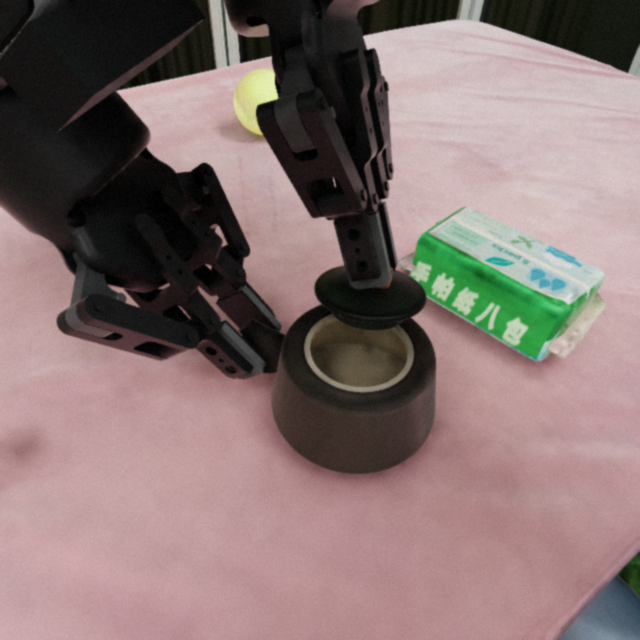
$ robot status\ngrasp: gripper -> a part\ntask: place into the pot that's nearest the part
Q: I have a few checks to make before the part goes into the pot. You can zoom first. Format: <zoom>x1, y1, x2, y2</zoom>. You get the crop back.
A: <zoom>280, 240, 480, 440</zoom>
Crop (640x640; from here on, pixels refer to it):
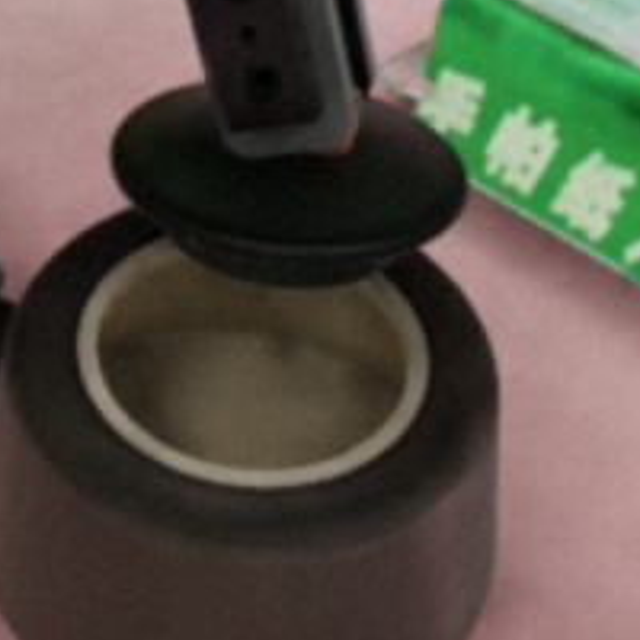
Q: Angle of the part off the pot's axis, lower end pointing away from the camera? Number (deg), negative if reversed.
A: -13
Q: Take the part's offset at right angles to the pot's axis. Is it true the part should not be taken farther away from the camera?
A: Yes
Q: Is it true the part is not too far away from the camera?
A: No
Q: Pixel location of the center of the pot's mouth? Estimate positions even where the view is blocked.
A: (252, 345)
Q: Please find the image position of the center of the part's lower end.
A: (280, 222)
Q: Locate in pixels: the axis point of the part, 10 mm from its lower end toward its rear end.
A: (287, 172)
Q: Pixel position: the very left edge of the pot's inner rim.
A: (97, 327)
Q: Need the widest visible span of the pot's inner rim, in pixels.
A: 314 px
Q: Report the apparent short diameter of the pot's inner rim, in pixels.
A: 232 px
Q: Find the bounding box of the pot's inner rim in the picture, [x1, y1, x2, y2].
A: [96, 236, 409, 470]
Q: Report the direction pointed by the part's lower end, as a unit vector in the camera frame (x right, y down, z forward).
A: [-0.06, 0.84, 0.54]
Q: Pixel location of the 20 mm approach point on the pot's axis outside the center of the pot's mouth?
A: (261, 263)
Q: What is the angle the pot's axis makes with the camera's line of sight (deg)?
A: 42 deg
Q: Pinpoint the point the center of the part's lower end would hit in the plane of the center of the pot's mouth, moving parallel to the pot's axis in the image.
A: (274, 278)
